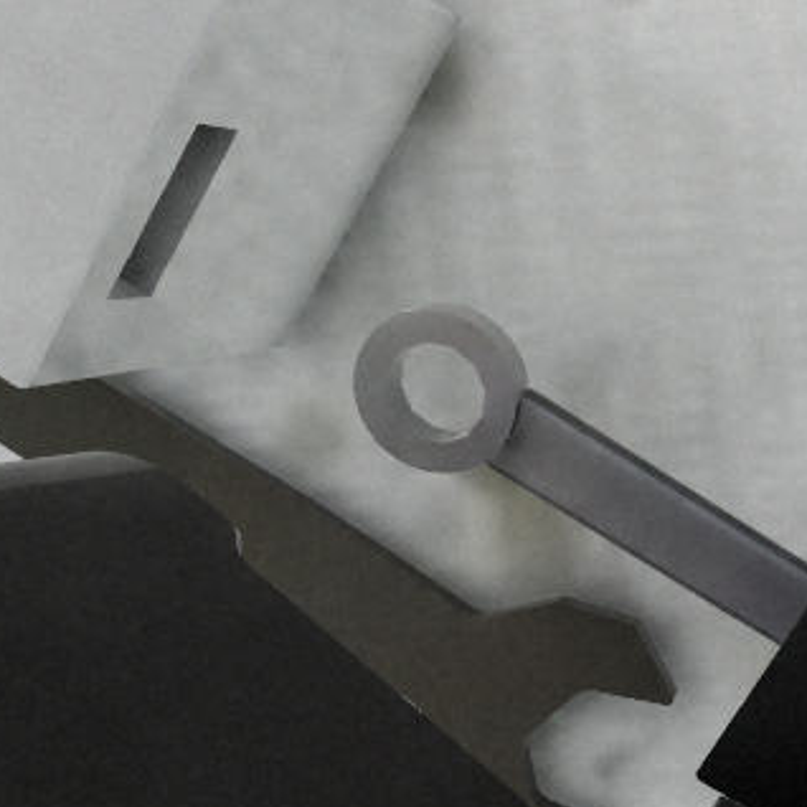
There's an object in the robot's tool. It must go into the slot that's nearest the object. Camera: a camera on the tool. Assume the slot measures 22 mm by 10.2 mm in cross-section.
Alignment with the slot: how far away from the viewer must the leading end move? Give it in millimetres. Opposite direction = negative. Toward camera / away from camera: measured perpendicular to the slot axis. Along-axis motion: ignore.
7.3
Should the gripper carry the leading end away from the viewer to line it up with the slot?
yes
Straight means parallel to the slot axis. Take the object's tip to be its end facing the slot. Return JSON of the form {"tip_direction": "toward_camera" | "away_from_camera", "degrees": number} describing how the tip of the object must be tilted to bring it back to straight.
{"tip_direction": "away_from_camera", "degrees": 3.3}
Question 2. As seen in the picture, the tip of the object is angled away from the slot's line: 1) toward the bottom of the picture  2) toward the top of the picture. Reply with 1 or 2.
1
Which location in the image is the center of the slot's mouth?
(173, 213)
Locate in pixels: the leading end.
(370, 343)
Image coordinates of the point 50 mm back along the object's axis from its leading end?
(764, 582)
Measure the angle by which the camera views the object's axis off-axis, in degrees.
79.4°
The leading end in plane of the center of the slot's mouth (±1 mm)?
no
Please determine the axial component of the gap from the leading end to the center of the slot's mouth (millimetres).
26.7 mm
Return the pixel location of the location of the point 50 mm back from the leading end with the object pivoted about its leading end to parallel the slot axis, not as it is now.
(758, 595)
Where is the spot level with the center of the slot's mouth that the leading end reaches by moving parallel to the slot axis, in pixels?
(149, 199)
